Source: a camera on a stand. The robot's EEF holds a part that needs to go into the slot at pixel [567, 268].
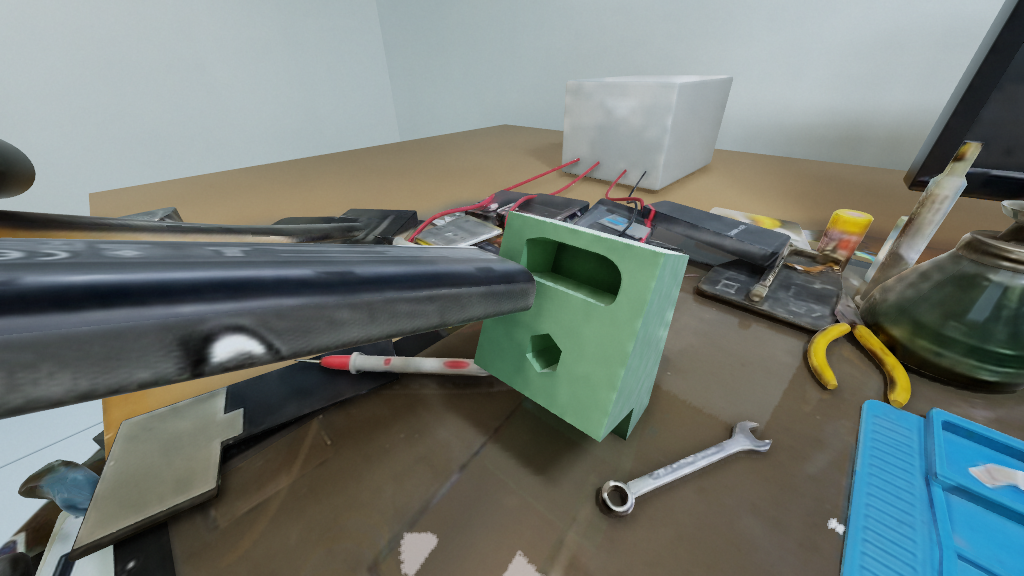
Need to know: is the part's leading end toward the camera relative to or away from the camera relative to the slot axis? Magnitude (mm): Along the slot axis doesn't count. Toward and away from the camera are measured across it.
Away, 27.7 mm

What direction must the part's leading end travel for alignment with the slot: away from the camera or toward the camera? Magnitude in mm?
Toward, 27.7 mm

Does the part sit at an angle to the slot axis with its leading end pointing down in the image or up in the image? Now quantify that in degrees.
Up, 1°

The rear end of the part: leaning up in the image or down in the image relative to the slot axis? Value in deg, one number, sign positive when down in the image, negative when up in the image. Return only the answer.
1

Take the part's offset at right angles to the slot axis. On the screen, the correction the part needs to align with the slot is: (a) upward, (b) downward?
(a) upward

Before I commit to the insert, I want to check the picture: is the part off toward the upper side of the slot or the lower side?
It's off toward the lower side in the picture.

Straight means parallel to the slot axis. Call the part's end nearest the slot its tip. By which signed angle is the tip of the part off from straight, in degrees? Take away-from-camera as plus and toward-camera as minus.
-4°

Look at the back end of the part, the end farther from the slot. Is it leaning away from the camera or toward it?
Away

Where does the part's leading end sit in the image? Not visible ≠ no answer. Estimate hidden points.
(495, 275)

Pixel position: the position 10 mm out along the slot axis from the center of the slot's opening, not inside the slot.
(555, 268)

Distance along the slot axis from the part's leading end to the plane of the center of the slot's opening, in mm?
13.2 mm

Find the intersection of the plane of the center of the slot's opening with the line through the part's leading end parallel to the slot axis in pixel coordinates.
(513, 274)

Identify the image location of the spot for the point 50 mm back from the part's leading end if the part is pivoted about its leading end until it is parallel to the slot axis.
(396, 279)
